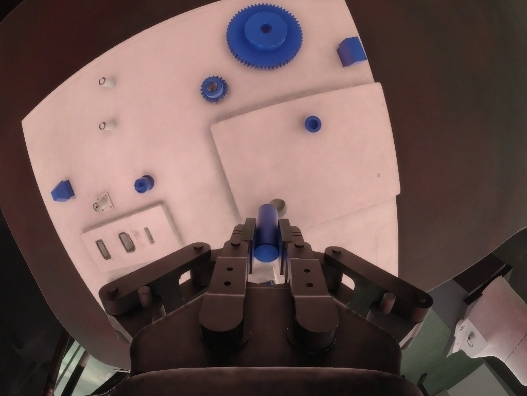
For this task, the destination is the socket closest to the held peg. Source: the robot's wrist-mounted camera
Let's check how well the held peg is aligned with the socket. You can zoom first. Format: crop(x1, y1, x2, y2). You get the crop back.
crop(230, 180, 330, 280)
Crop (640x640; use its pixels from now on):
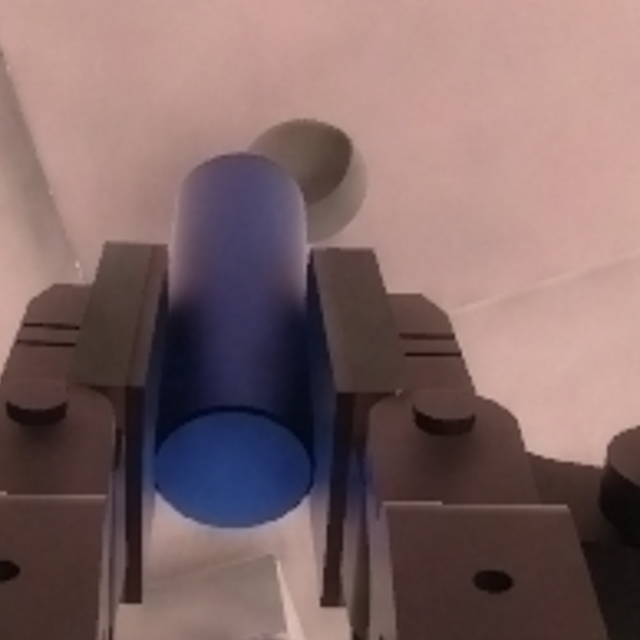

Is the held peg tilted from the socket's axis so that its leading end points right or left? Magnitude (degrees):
7 degrees right

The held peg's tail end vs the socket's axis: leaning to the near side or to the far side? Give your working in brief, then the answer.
If it were straight, the held peg would be seen about 21° from end-on
It's seen about 31° from end-on
Its tail end leans 31 - 21 = 10° to the far side, so its leading end points to the near side
=> far side

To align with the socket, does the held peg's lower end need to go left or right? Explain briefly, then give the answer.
Leading end at [239, 207], socket at [301, 182]
Gap along the axis ≈ 8.8 mm
Pushed straight in, it lands at [234, 184]
Its miss has a component of 65.1 px left
Scale that way ≈ 7.73 px/mm
Offset = 65.1 / 7.73 = 8.4 mm
=> right

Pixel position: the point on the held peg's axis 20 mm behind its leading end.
[237, 299]

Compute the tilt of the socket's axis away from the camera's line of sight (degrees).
20

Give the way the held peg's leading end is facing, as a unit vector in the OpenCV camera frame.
[0.03, -0.46, 0.89]

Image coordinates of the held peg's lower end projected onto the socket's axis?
[309, 206]
